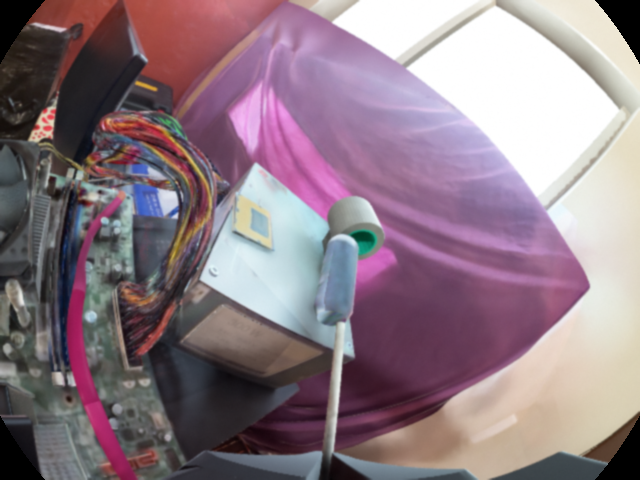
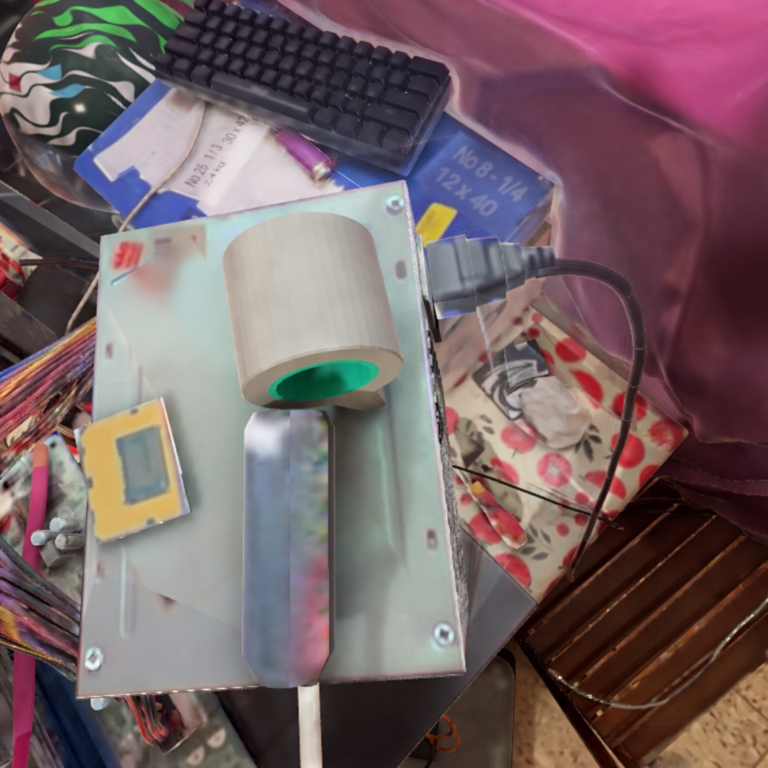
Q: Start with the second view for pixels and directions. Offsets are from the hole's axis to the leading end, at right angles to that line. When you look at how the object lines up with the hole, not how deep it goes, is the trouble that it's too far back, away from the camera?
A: Yes
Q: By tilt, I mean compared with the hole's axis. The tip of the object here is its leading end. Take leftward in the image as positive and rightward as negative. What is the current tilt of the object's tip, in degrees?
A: -9°
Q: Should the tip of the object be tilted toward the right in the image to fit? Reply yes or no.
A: no
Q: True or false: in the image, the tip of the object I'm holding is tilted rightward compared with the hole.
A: True
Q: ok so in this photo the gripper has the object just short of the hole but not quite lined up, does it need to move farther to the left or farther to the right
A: farther to the right
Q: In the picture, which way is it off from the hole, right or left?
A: left
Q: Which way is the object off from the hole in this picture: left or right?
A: left
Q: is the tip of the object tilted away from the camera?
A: no
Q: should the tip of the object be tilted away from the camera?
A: yes
